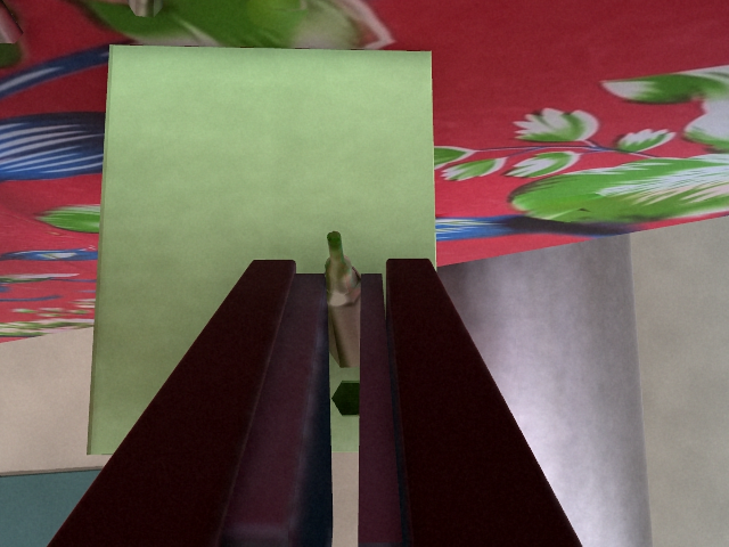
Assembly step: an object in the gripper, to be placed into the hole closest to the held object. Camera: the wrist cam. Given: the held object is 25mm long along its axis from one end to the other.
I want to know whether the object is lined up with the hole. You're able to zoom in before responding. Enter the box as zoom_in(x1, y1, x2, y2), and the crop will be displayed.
zoom_in(170, 120, 500, 450)
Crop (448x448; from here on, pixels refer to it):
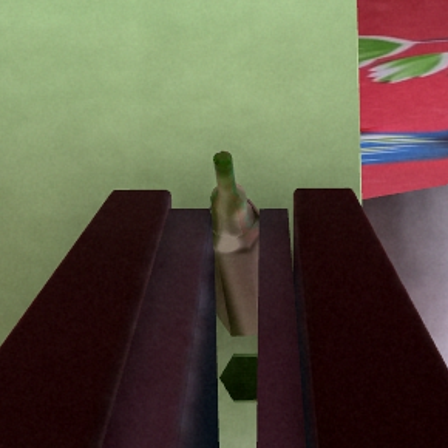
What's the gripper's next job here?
Tilt the object's tail end 6° right and 20° toward the bottom of the picture, pivoting on its leading end. Move the object 0.0014 m right and 0.0048 m toward the bottom of the picture. Then push it straight in.
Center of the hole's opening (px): (248, 377)
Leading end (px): (246, 317)
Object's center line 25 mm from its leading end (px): (222, 156)
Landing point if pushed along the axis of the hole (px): (236, 333)
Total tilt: 20°
